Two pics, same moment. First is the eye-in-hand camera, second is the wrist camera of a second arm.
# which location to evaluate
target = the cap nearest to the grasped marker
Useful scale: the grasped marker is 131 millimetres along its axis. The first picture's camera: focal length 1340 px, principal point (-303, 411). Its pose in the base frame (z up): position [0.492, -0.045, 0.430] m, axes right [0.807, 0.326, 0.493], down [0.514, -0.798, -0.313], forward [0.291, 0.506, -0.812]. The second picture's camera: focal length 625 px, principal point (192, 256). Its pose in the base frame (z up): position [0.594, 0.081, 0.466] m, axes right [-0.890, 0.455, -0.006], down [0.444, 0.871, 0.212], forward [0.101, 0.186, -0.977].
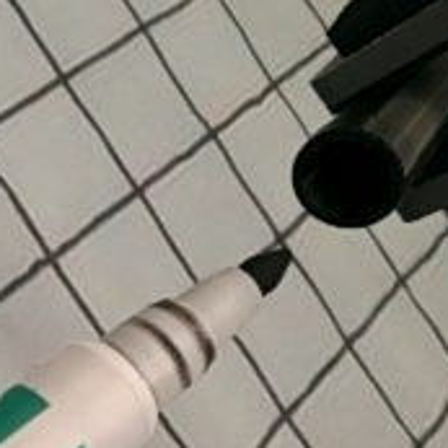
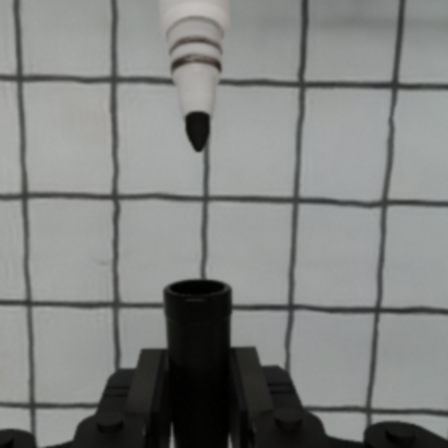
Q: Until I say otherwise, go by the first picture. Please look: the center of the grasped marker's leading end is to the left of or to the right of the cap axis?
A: right
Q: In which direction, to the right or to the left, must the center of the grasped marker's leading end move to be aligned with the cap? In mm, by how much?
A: left, 2 mm
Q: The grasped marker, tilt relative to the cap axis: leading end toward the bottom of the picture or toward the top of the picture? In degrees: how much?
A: up, 23°
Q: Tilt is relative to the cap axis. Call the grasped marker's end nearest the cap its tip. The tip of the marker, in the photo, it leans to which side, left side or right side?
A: right
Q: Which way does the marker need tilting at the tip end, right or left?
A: Left
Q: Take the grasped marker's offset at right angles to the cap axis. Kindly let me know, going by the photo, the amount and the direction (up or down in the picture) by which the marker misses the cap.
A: Up, 4 mm
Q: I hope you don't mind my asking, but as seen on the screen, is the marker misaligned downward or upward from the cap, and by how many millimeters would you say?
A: Upward, 4 mm
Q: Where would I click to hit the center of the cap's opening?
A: (345, 181)
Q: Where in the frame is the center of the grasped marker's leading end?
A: (289, 252)
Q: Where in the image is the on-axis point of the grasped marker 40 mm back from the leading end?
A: (56, 430)
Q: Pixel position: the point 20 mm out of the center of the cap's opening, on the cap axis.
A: (295, 236)
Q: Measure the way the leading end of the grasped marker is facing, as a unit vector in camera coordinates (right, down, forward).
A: [0.80, -0.59, 0.11]
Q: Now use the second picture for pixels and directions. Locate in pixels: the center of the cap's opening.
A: (197, 287)
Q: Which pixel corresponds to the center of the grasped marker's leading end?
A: (198, 151)
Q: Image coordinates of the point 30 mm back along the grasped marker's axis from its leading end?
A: (194, 32)
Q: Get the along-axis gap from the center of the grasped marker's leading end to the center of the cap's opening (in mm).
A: 32 mm
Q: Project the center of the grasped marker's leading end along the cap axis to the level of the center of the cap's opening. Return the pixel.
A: (201, 292)
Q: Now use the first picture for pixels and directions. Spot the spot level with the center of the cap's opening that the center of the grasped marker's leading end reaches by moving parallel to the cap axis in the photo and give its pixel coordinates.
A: (369, 161)
